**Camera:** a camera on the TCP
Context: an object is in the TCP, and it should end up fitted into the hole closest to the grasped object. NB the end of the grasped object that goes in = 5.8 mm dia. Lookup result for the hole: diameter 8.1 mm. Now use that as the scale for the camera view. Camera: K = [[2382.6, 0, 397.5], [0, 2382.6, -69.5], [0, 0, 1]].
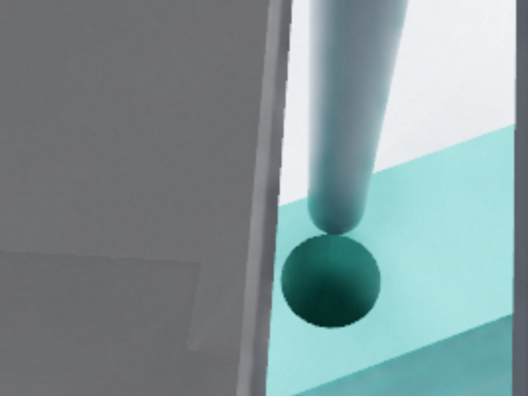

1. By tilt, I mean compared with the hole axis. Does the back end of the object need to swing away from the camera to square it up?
Yes

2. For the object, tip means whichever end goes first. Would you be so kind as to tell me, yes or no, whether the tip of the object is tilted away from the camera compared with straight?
Yes

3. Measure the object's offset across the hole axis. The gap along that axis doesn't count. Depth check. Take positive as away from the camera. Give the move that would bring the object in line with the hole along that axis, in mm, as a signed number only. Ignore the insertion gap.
-4

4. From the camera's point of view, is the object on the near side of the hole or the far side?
The far side.

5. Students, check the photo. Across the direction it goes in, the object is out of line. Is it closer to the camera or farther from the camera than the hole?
Farther
